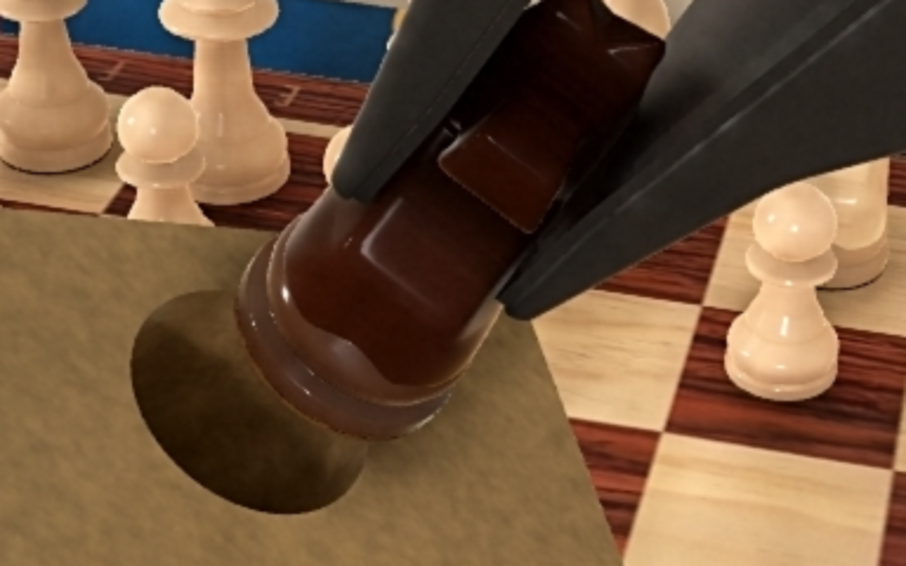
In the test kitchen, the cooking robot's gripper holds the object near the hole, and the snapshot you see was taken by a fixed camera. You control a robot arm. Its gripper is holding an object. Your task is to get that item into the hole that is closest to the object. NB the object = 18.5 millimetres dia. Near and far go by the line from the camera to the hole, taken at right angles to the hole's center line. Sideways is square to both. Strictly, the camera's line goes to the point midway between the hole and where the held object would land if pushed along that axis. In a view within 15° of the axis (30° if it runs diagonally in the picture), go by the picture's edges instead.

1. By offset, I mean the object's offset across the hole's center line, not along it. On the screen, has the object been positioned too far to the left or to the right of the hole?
It has been positioned too far to the right.
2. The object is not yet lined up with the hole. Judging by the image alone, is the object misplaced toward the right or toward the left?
Toward the right
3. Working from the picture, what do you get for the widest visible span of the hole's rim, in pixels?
265 px
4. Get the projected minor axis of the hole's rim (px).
189 px
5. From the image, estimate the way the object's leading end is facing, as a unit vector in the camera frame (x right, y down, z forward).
[-0.55, 0.58, 0.60]
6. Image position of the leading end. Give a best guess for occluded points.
x=340, y=341
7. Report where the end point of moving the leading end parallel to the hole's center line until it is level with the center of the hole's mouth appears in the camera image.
x=324, y=358
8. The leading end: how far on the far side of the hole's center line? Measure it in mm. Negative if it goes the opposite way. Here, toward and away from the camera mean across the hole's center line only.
8.4
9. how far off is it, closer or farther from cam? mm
farther, 8.4 mm
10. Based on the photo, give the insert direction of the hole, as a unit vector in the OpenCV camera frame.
[-0.55, 0.58, 0.60]
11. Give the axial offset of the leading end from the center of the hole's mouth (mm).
2.5 mm
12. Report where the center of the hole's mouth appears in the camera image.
x=252, y=399
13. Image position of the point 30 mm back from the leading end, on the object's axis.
x=549, y=103
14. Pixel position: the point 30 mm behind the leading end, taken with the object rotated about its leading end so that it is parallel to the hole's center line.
x=549, y=102
